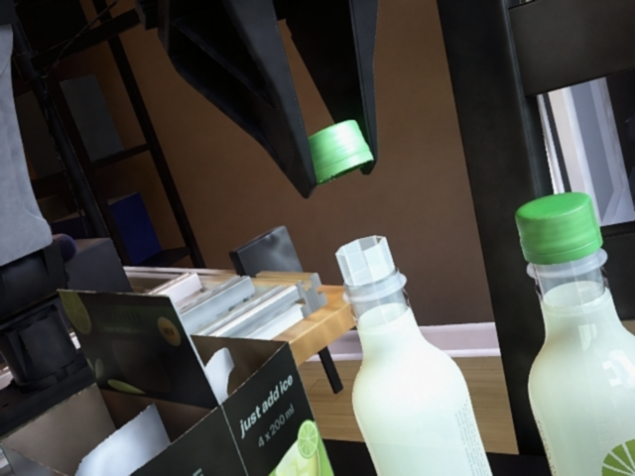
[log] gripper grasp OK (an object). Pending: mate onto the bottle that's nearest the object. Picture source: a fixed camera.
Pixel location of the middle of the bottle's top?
(360, 245)
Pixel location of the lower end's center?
(342, 173)
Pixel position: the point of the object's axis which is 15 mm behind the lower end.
(326, 137)
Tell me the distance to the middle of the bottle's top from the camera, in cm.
26.2 cm
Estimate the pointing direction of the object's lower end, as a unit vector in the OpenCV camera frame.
[0.40, 0.92, 0.02]
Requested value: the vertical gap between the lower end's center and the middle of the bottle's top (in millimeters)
29.9 mm
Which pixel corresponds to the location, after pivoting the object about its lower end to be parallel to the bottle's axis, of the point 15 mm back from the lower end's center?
(330, 135)
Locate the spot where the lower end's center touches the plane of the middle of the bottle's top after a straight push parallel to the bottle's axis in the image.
(365, 246)
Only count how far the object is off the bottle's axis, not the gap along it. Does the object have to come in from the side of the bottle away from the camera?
No
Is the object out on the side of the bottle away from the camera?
No
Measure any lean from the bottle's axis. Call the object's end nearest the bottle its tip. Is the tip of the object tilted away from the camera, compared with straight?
No
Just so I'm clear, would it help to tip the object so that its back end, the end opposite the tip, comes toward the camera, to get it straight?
Yes
